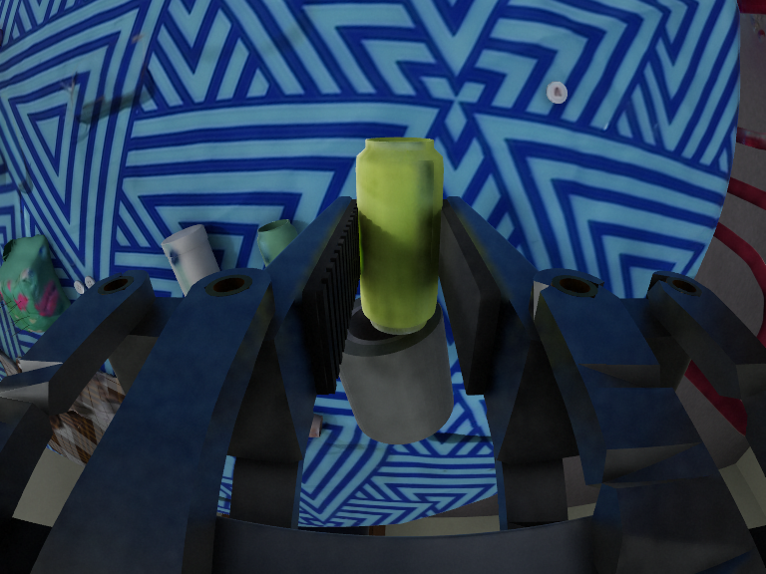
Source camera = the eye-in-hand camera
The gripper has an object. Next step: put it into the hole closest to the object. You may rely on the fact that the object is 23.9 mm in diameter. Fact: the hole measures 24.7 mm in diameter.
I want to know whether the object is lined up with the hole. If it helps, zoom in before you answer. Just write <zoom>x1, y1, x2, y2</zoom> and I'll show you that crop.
<zoom>320, 110, 670, 460</zoom>
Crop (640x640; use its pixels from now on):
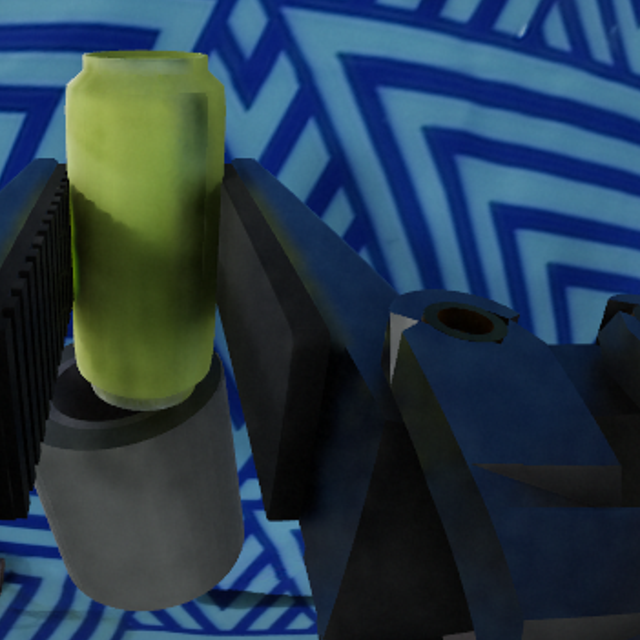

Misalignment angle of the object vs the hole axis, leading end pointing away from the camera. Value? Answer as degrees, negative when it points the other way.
1

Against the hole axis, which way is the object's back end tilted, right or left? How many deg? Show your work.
Leading end at [143, 381]
50 mm back along its center line: [145, 94]
If it were straight, that would be at [81, 100]
The difference has a component of 63.6 px right
At about 6.74 px/mm, that's 63.6 / 6.74 = 9.4 mm
Its back end leans asin(9.4 / 50) = 11° that way, so its leading end points left
Final answer: 11 degrees right

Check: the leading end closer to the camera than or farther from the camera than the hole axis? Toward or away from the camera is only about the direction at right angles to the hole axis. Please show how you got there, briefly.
Leading end at [143, 381], hole at [114, 381]
Gap along the axis ≈ 2.7 mm
Pushed straight in, it lands at [146, 393]
Its miss has a component of 18.9 px closer to the camera
Scale that way ≈ 2.93 px/mm
Offset = 18.9 / 2.93 = 6.5 mm
Final answer: closer
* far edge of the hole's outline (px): [108, 350]
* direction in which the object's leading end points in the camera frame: [0.01, 0.89, 0.47]
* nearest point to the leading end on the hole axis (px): [111, 369]
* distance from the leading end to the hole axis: 8.3 mm
